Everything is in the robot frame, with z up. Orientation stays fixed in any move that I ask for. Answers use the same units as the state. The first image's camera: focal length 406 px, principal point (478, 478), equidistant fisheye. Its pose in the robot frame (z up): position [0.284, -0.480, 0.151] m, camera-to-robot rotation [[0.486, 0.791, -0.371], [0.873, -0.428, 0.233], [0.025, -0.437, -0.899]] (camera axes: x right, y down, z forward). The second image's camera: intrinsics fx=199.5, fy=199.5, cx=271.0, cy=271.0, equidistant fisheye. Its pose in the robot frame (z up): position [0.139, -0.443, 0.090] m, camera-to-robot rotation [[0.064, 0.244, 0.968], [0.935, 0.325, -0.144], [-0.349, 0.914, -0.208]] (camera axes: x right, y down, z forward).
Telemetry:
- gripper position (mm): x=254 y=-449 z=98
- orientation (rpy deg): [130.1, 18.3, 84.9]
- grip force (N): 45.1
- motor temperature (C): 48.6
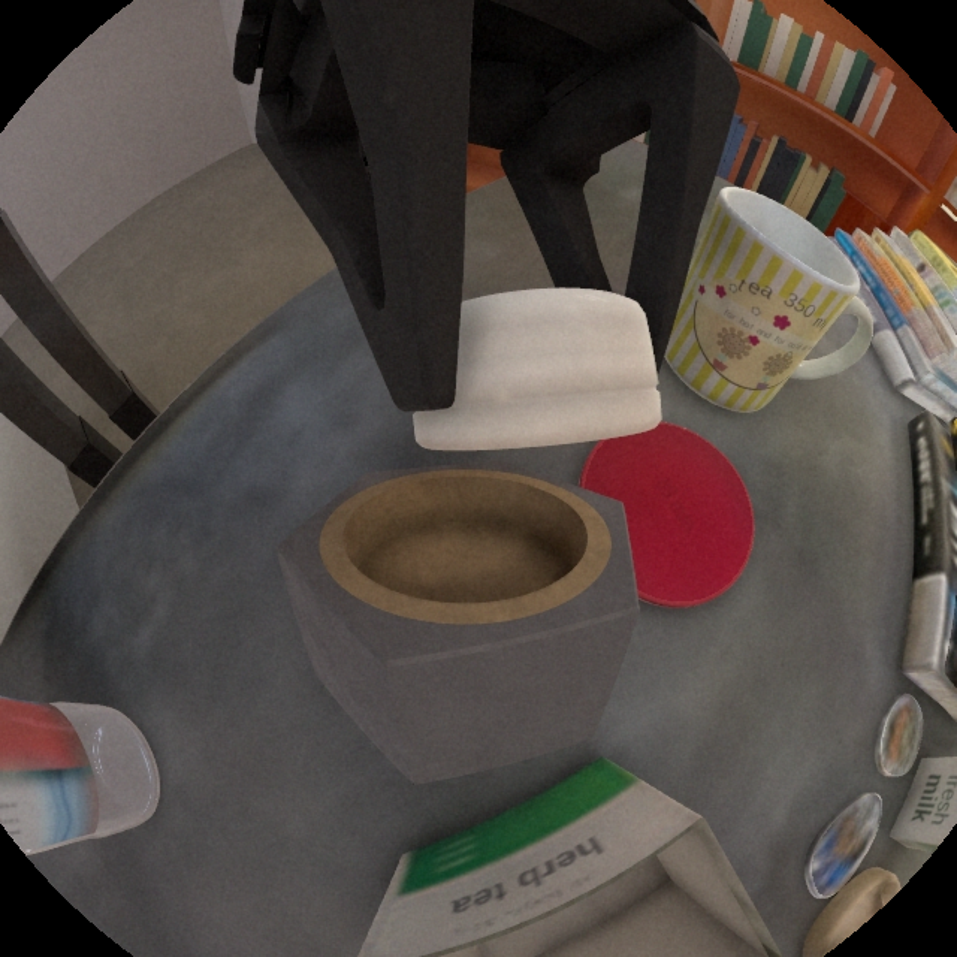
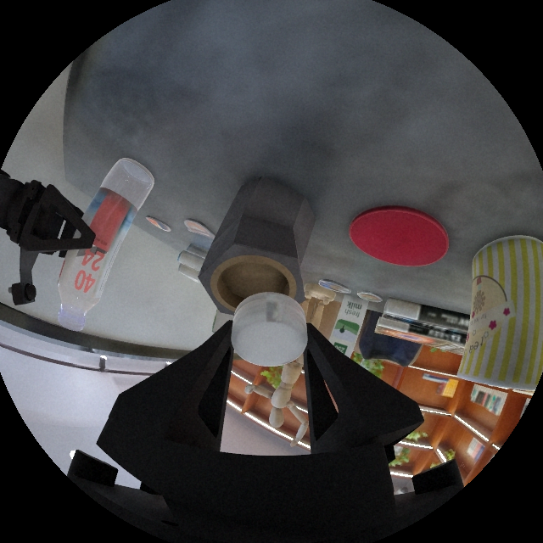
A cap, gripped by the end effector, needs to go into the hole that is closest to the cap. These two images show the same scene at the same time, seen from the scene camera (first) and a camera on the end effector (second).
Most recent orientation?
[130.1, 18.3, 84.9]
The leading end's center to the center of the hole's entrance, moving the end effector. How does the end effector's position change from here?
x=4 y=-17 z=-14
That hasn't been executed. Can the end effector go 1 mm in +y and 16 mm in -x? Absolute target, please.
x=238 y=-448 z=98
